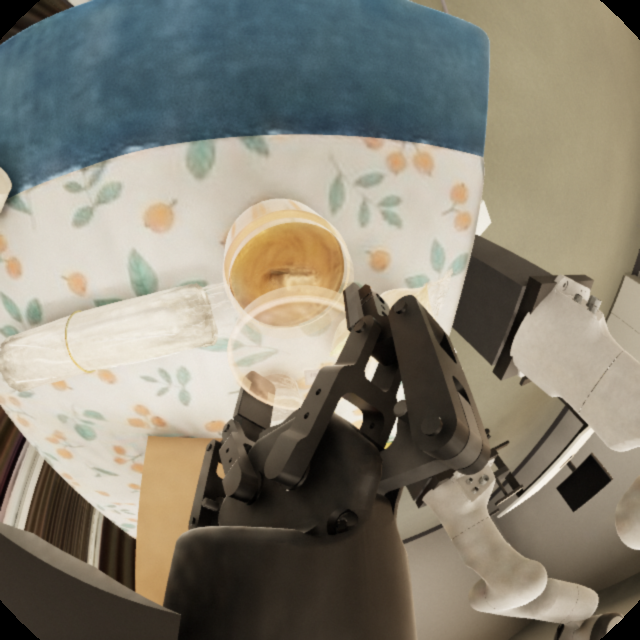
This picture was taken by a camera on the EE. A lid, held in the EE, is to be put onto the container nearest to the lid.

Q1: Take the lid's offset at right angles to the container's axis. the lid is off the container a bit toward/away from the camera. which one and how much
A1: away, 29 mm
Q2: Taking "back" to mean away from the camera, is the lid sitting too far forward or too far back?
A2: too far back
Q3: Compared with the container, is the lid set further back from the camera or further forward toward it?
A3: Further back
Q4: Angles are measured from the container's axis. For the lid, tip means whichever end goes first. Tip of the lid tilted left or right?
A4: Right
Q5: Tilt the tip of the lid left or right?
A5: Left
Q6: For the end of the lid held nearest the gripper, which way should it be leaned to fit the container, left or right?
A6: right
